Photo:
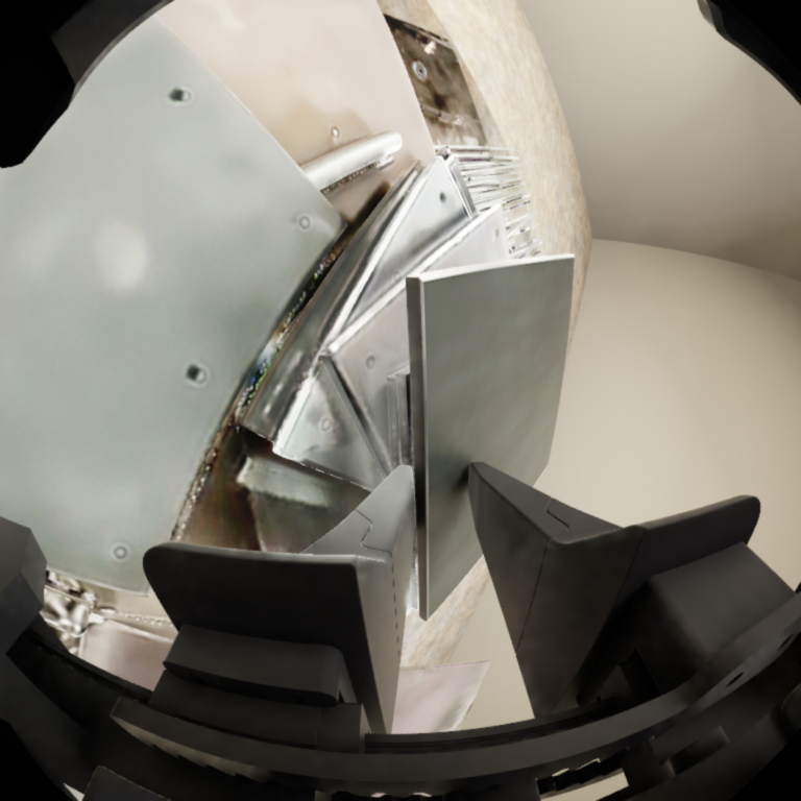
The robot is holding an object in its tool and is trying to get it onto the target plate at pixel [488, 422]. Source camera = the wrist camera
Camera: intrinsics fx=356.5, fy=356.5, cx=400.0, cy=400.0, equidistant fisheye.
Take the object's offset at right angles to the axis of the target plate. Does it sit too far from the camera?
No.

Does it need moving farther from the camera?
Yes.

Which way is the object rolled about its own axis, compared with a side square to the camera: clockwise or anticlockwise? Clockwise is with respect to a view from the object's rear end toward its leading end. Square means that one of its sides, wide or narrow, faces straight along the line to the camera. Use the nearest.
anticlockwise

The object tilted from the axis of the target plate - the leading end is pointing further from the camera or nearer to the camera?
further

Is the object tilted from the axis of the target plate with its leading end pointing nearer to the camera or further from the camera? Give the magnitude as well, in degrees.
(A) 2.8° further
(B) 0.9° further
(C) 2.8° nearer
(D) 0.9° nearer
A

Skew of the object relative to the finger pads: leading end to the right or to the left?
left

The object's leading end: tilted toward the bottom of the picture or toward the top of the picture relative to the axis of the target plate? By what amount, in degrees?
up, 3.0°

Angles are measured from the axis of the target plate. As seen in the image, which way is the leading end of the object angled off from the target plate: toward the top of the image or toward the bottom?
top

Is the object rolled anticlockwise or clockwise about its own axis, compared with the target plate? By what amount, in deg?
clockwise, 0.3°

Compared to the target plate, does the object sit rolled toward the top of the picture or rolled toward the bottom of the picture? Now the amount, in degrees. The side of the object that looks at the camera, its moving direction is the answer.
up, 0.3°
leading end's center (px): [511, 419]
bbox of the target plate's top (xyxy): [403, 300, 532, 579]
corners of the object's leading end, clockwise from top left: [403, 275], [567, 253], [542, 464], [418, 617]
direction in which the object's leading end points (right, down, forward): [-0.76, -0.26, 0.59]
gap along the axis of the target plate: 16.8 mm
